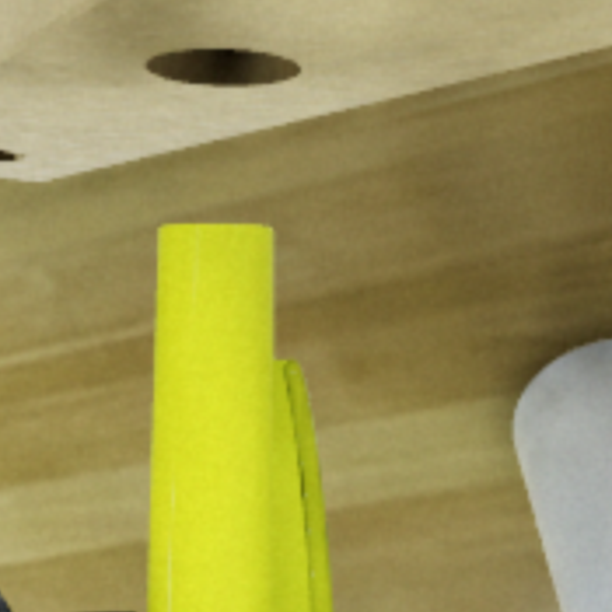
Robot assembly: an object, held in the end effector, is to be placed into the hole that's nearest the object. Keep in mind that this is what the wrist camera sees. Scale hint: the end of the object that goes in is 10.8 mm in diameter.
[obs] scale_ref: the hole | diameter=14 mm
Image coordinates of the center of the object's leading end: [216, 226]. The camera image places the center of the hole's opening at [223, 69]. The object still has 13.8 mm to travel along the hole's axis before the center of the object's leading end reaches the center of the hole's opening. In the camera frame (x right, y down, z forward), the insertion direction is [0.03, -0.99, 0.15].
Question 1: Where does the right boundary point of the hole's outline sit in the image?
[300, 71]

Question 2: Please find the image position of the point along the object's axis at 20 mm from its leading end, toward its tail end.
[214, 448]

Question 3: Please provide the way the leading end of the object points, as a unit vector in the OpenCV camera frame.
[0.00, -0.99, 0.13]

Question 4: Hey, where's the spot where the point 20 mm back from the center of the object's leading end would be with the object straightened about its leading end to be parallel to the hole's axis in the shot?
[209, 448]

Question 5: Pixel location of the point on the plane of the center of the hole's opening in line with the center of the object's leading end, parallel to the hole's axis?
[220, 81]

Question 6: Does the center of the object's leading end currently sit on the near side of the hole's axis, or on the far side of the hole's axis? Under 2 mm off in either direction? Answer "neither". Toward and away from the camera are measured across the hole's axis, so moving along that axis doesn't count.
Far side

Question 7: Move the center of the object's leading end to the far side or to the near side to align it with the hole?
Near side
